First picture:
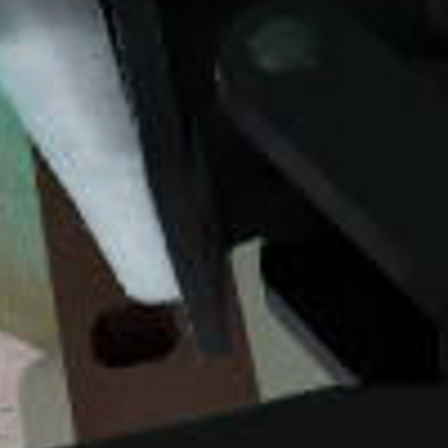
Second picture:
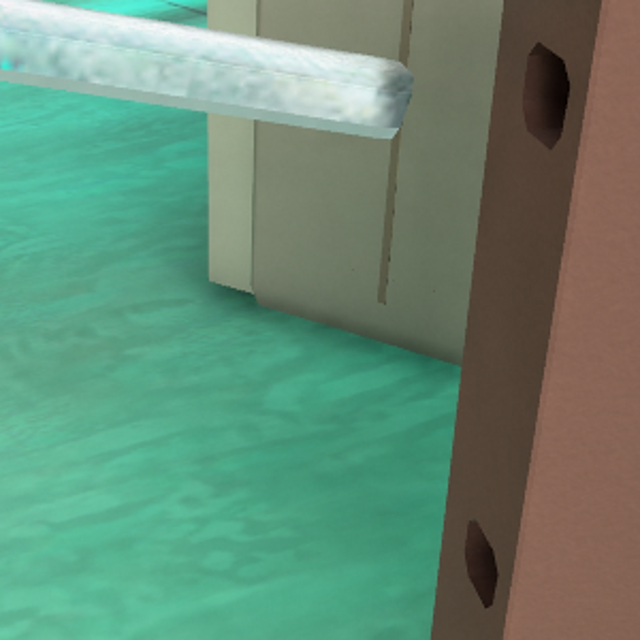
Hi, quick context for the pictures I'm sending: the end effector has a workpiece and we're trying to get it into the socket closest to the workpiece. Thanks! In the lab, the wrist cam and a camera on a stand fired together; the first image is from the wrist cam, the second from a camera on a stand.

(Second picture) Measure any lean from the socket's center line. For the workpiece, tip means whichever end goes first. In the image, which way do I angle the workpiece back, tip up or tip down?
Tip up
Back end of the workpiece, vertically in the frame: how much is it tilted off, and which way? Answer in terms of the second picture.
14°, up
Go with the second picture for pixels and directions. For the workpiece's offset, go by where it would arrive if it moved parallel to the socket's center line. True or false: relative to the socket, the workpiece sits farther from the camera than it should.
True
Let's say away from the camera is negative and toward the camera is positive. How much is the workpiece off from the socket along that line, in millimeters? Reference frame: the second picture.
-6.5 mm
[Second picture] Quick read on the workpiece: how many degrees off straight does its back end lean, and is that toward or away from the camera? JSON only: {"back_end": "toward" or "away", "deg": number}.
{"back_end": "toward", "deg": 5}
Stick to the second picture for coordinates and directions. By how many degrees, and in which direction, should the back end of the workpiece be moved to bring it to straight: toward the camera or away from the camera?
5°, away from the camera
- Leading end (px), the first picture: [166, 275]
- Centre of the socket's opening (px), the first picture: [132, 334]
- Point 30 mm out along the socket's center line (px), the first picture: [95, 234]
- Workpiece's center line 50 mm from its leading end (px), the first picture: [120, 175]
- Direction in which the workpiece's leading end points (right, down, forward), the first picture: [0.07, 0.27, 0.96]
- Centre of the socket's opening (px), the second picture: [544, 96]
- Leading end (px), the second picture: [396, 101]
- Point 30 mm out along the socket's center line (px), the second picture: [246, 123]
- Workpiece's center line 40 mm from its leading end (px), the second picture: [22, 37]
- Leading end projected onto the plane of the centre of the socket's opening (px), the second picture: [521, 89]
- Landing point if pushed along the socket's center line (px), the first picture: [178, 316]
